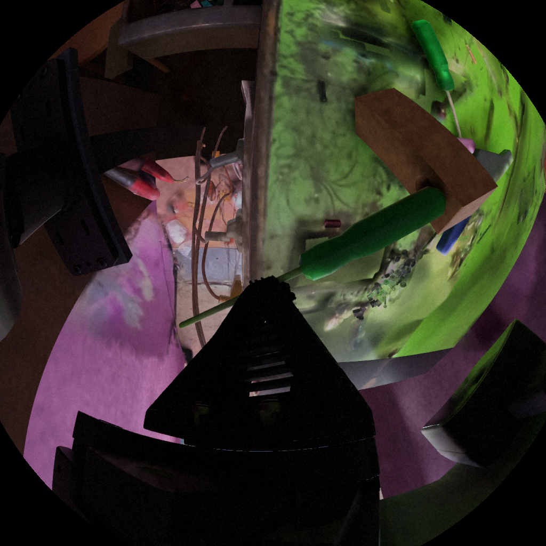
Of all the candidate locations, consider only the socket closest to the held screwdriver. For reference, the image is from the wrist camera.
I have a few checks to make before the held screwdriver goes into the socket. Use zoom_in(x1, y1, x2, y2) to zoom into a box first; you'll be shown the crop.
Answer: zoom_in(340, 150, 520, 330)
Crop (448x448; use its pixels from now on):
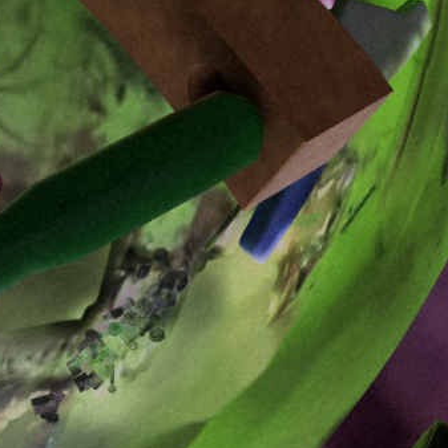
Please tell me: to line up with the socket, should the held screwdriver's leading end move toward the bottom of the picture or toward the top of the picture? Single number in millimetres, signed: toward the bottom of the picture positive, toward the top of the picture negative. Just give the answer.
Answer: -7
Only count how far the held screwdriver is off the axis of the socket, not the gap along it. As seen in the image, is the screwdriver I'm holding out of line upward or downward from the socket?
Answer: downward
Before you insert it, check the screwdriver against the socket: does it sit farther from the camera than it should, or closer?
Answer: Closer
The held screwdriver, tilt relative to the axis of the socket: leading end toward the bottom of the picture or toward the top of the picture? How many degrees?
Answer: 0.8° up
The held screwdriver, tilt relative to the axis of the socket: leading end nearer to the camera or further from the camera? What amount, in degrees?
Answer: 1.1° nearer
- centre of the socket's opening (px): (212, 101)
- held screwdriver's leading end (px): (248, 119)
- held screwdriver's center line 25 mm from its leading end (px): (164, 164)
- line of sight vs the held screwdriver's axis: 52.8°
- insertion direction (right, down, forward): [0.88, -0.43, -0.18]
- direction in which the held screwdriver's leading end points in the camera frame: [0.87, -0.44, -0.20]
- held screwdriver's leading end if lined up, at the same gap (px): (210, 102)
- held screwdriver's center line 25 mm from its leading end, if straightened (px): (164, 162)
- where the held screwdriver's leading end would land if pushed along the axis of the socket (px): (250, 119)
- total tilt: 1.4°
